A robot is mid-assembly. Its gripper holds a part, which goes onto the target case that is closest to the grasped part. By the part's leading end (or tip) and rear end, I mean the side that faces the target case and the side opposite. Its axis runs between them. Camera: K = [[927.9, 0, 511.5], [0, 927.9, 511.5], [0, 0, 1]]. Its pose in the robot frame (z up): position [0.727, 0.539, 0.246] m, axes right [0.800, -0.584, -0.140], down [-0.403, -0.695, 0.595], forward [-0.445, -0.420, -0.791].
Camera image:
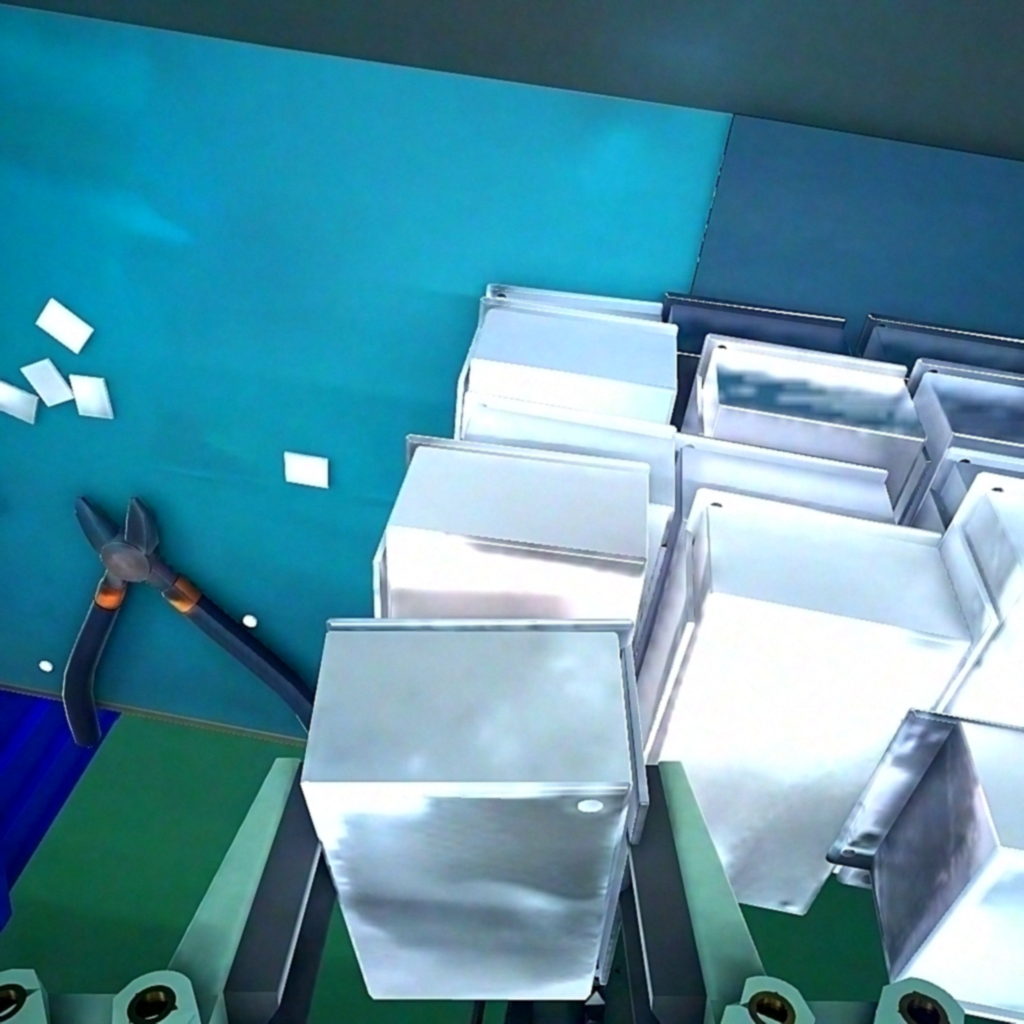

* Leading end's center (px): x=485, y=770
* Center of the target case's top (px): x=492, y=719
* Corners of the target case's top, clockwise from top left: x=366, y=528, x=644, y=565, x=588, y=864, x=381, y=831
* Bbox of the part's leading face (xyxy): [325, 618, 634, 873]
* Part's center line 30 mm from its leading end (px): x=482, y=912
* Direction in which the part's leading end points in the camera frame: [0.00, -0.72, 0.70]
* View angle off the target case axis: 50 degrees
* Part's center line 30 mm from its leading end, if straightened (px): x=459, y=899
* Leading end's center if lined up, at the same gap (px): x=483, y=762
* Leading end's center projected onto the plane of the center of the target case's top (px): x=494, y=726

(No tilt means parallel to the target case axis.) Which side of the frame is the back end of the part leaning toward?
Right

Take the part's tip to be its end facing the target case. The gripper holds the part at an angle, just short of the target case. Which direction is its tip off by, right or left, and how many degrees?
Left, 9 degrees

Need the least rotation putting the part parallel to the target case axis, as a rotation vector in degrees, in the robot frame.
[-12, -1, 0]

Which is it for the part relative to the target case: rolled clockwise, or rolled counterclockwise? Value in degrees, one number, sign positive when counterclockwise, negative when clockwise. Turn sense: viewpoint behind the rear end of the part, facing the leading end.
+2

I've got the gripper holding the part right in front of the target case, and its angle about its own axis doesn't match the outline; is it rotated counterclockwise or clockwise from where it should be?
It's rotated 2° counterclockwise from where it should be.

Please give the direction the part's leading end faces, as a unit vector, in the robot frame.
[-0.02, 0.20, -0.98]

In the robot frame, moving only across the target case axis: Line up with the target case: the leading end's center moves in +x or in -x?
+x

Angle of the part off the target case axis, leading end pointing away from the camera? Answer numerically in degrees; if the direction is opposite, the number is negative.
-8

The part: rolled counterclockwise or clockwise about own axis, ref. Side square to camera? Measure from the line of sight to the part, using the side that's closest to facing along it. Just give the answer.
Counterclockwise

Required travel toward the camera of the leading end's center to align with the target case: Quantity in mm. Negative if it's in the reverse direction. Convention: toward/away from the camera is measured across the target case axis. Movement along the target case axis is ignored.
+2

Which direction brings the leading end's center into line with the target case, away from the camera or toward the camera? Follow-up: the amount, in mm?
Toward, 2 mm
